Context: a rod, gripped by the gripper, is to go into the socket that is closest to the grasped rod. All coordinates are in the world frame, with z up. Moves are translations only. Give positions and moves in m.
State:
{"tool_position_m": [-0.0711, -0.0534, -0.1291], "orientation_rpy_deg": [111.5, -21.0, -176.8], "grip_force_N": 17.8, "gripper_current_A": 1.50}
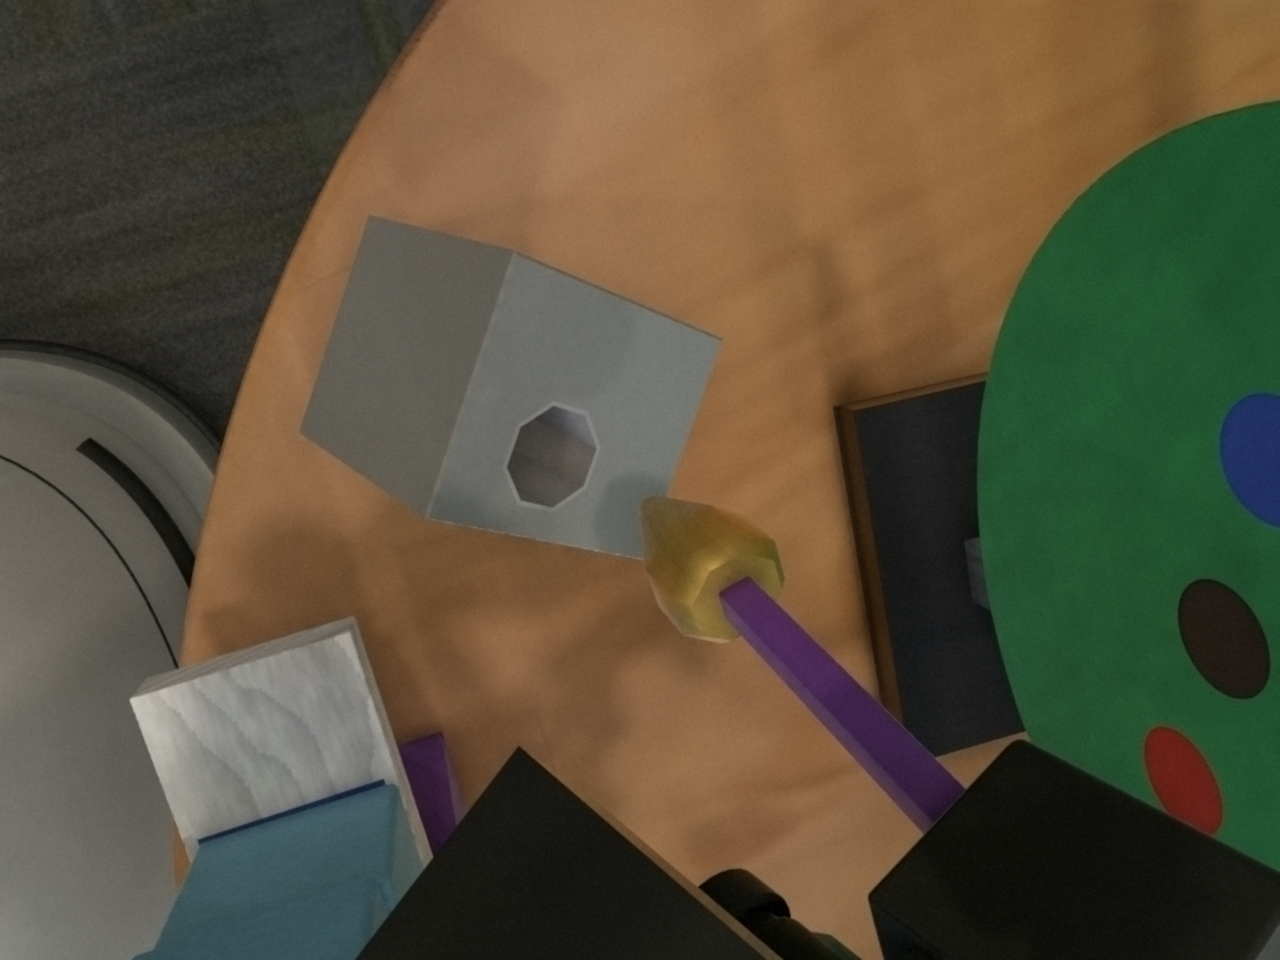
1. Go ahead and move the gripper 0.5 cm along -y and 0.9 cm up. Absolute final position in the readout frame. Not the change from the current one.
[-0.0711, -0.0584, -0.1201]
